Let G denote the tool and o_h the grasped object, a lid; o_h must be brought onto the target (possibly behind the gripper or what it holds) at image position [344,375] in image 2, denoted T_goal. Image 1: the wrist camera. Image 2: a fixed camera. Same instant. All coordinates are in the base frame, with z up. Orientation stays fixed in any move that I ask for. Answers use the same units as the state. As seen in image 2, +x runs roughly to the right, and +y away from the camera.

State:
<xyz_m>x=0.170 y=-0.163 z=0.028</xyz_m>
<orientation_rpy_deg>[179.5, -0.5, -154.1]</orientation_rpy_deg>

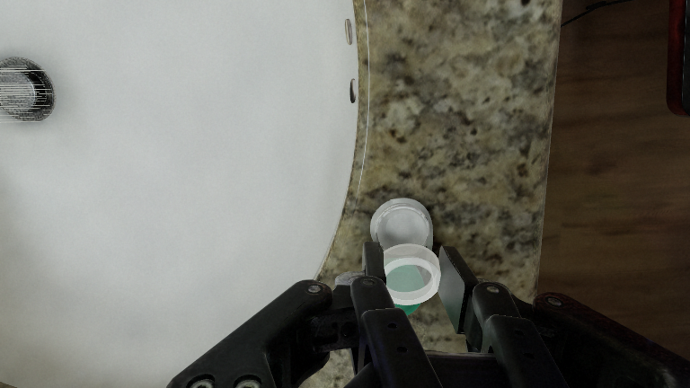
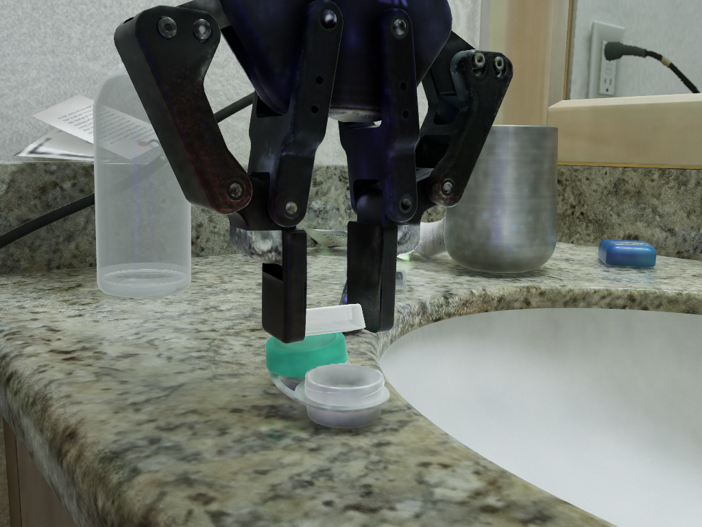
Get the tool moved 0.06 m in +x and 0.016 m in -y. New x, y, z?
x=0.230 y=-0.179 z=0.028
